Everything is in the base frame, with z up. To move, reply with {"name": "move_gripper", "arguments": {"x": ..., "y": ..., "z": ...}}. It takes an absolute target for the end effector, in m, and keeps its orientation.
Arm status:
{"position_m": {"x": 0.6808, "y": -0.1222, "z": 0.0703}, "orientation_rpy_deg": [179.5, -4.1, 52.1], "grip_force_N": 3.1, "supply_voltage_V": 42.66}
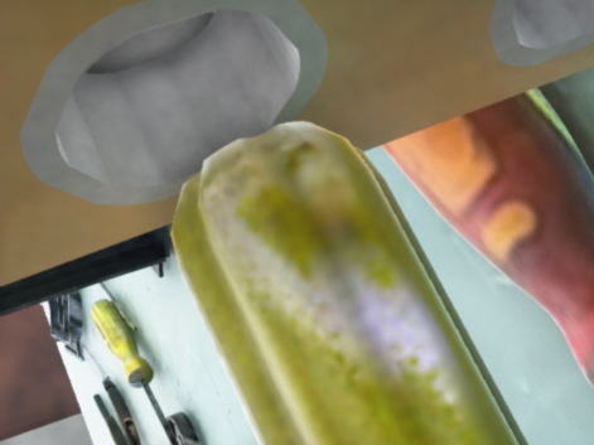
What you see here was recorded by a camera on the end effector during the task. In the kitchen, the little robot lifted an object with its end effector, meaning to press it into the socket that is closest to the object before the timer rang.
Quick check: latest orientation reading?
[179.5, -4.1, 52.1]
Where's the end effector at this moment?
{"x": 0.6808, "y": -0.1222, "z": 0.0703}
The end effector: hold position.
{"name": "move_gripper", "arguments": {"x": 0.6808, "y": -0.1222, "z": 0.0703}}
